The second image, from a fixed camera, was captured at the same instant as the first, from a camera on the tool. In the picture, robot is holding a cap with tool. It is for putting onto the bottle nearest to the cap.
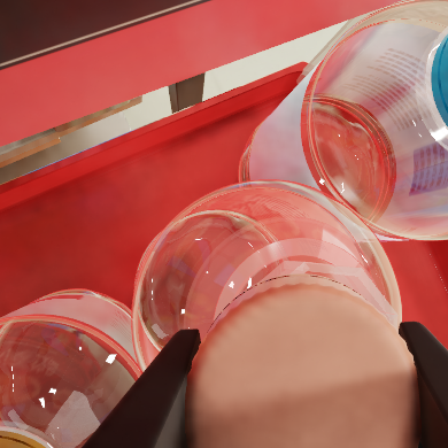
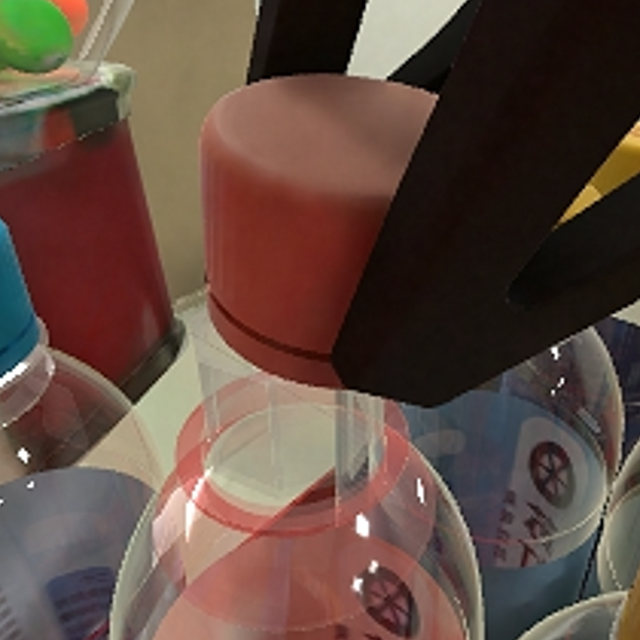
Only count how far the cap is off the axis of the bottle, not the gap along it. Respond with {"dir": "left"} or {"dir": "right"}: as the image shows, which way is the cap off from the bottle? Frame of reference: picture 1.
{"dir": "left"}

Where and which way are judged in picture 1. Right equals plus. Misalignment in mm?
-6 mm

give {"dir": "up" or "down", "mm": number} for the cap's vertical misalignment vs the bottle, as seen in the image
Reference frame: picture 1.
{"dir": "down", "mm": 5}

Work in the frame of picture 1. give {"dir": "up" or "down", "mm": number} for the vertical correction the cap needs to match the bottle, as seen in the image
{"dir": "up", "mm": 5}

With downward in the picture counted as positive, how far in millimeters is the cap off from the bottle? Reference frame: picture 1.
+5 mm

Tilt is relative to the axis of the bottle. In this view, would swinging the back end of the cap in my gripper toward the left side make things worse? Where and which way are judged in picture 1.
Yes
